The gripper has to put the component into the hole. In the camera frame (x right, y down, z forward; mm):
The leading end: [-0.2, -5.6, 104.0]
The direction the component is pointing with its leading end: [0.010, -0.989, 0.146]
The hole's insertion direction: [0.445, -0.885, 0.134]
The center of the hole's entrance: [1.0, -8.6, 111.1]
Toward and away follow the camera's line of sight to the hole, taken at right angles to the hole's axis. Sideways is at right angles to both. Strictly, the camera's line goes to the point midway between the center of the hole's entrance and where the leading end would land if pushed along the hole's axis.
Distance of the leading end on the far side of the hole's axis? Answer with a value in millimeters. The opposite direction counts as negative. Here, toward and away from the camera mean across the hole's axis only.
-7
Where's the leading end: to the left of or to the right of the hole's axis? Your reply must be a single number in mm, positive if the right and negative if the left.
0
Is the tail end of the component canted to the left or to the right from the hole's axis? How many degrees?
Right, 26 degrees
